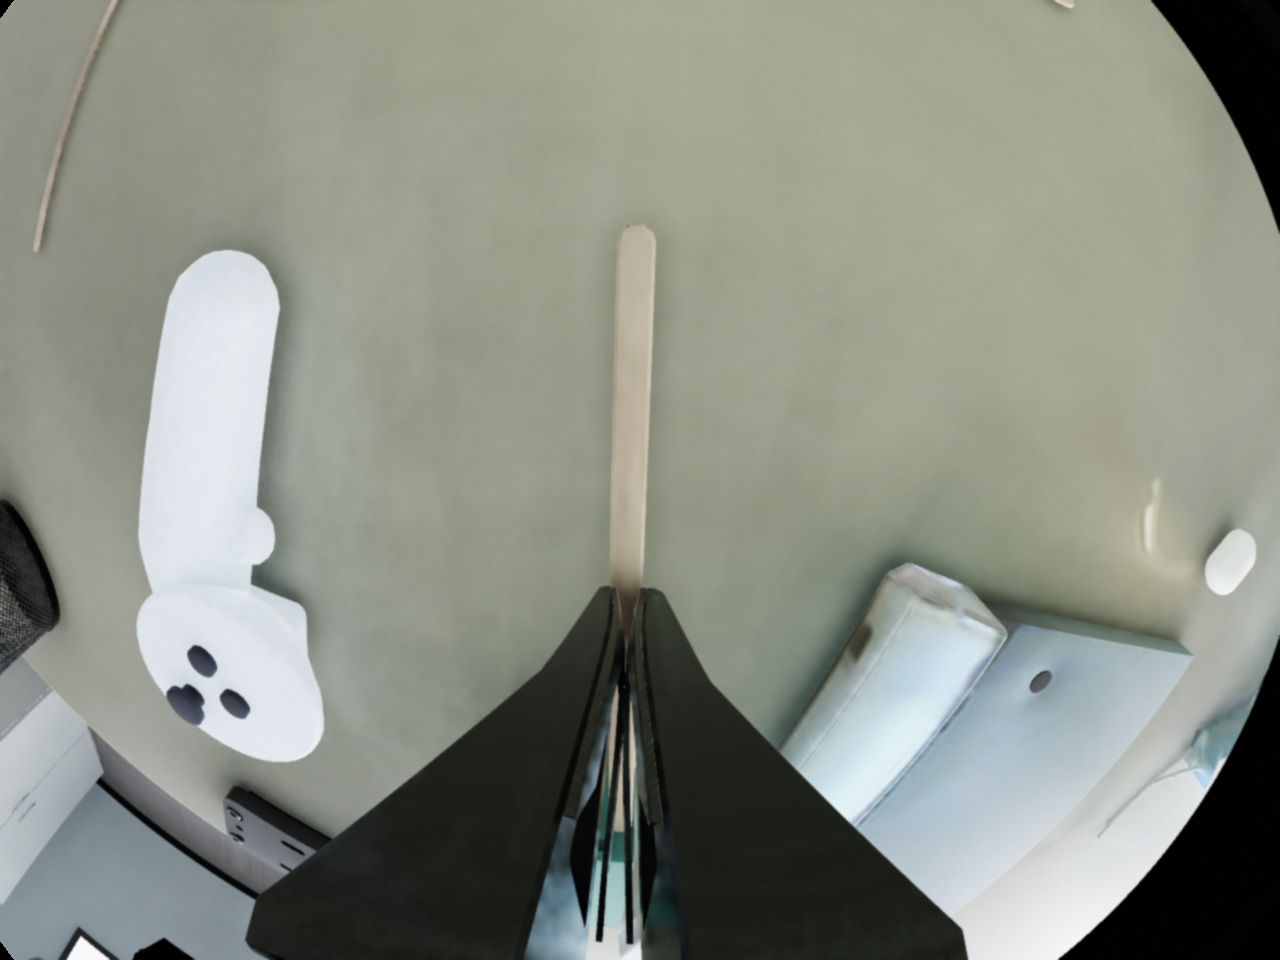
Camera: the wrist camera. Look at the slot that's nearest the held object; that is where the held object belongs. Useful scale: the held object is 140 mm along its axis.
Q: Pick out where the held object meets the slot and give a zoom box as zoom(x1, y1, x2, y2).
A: zoom(580, 750, 710, 880)
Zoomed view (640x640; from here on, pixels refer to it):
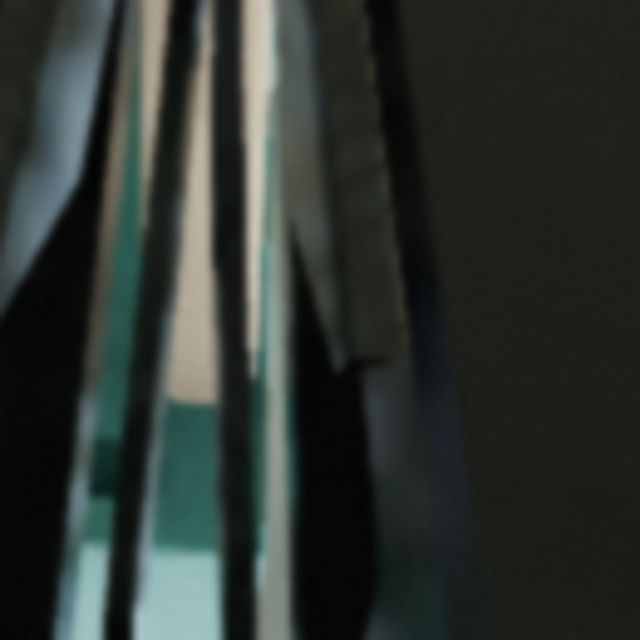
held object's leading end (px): [198, 397]
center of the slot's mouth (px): [96, 467]
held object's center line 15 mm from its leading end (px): [201, 238]
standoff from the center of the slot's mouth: 0.17 cm
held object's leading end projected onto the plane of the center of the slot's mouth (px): [195, 413]
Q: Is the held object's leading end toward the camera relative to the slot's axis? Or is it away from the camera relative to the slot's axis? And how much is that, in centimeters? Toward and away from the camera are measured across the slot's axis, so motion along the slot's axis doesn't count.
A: 0.45 cm away
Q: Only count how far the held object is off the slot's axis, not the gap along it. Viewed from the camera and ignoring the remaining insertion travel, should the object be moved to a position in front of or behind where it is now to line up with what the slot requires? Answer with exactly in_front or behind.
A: in_front
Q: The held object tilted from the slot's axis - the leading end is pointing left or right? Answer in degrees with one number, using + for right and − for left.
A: 4
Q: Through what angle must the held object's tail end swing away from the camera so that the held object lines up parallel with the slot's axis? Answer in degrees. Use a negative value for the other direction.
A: -1
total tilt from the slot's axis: 4 degrees
